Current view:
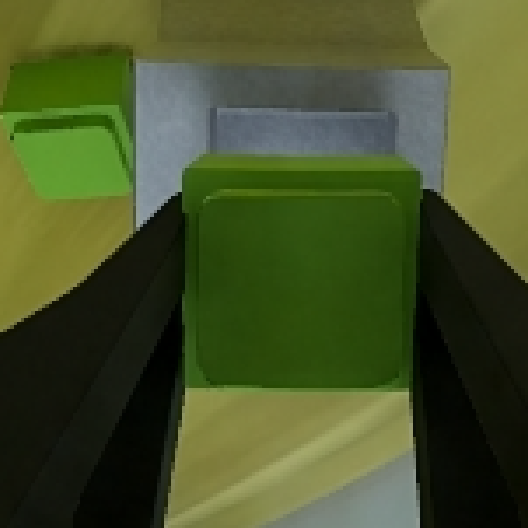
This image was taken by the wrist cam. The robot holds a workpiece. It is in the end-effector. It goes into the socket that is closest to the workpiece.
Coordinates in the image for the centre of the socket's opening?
(300, 200)
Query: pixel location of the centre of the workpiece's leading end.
(300, 254)
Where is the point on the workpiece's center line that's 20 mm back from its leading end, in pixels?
(300, 288)
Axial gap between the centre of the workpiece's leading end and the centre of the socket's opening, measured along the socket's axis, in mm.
21.1 mm
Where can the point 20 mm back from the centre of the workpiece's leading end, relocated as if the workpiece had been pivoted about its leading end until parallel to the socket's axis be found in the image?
(300, 311)
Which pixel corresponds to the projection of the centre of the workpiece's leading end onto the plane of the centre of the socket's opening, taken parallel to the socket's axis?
(300, 210)
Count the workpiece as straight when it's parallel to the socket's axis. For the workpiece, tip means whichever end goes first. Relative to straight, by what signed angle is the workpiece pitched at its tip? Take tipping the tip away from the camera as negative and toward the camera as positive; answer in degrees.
-9.8°
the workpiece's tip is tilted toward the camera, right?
no
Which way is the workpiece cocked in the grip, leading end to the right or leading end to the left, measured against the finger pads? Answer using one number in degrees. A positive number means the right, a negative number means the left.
-0.4
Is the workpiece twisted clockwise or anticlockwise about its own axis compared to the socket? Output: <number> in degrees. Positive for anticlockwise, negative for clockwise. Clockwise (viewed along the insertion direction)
1.2
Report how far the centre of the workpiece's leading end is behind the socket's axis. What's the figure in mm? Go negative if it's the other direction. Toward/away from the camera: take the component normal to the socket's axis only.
2.0
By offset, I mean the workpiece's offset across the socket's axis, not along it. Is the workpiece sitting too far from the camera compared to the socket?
Yes
